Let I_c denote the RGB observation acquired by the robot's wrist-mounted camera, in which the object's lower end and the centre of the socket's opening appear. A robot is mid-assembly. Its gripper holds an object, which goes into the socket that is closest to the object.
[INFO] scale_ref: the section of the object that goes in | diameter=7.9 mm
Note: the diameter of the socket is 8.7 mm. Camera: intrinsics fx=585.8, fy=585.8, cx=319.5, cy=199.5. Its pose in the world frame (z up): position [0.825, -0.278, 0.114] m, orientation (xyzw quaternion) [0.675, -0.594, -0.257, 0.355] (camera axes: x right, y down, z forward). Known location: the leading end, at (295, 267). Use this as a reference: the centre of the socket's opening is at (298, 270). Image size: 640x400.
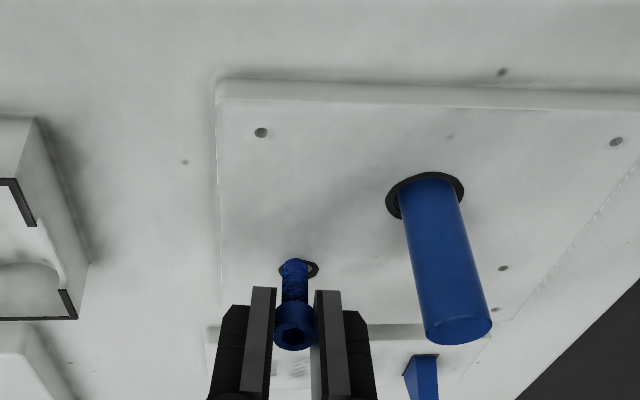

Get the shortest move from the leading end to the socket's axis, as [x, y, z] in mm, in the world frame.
[-4.2, -1.8, 0.0]
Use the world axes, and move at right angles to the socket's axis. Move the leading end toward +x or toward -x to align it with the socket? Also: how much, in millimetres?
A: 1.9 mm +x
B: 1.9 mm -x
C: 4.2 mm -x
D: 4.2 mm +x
C
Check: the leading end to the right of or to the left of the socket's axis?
Left
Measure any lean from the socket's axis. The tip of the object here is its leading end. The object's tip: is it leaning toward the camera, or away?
away
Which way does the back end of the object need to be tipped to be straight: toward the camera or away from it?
The back end needs to be tipped away from the camera.
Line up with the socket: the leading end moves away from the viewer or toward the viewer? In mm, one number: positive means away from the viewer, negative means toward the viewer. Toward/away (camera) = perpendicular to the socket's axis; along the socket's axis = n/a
4.5
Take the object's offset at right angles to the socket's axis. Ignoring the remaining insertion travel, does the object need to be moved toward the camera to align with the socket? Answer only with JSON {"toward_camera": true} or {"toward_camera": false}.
{"toward_camera": false}
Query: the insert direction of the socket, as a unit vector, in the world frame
[0.00, 0.00, -1.00]
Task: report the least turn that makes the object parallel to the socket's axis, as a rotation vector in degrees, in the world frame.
[5, -15, 0]
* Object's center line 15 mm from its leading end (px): (294, 302)
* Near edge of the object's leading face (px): (294, 257)
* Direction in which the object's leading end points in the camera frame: [-0.02, -0.59, 0.80]
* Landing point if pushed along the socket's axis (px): (295, 263)
